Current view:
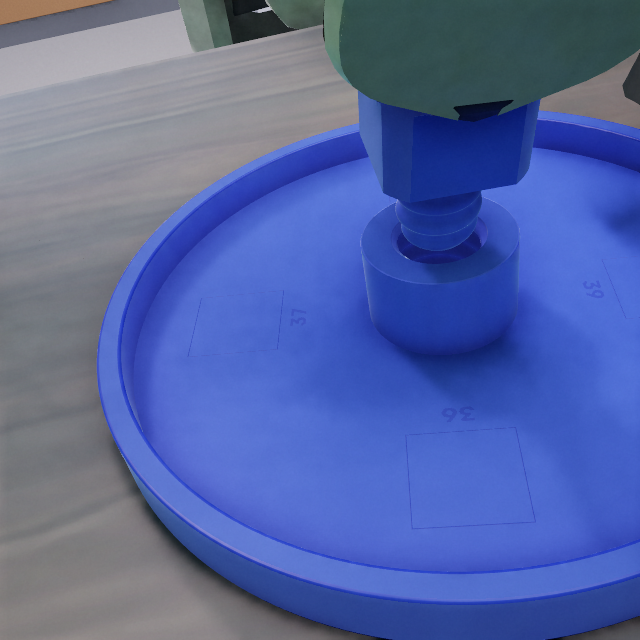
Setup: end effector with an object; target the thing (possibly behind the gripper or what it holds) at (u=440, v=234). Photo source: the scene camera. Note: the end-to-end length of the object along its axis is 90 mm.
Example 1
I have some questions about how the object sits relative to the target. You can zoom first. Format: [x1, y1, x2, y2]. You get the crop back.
[320, 50, 600, 330]
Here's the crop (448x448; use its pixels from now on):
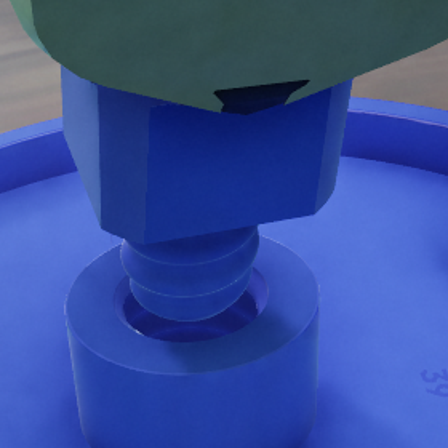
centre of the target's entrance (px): (192,294)
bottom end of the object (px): (183,291)
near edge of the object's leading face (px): (185,327)
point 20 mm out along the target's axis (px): (186,193)
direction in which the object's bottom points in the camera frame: [0.07, 0.68, 0.73]
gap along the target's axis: 3.8 mm
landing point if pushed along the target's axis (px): (185,309)
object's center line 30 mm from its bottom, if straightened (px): (174,129)

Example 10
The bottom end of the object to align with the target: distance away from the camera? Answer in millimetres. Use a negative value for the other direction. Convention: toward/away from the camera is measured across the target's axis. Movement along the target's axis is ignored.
4.2

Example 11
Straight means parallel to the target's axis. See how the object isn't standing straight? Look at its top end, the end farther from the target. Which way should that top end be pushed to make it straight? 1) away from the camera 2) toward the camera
1

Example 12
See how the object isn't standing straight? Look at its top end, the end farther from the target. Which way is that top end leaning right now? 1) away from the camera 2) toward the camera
2

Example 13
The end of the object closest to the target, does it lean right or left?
It leans left.

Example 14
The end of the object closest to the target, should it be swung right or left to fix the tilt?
It should be swung right.
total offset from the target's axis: 4.4 mm
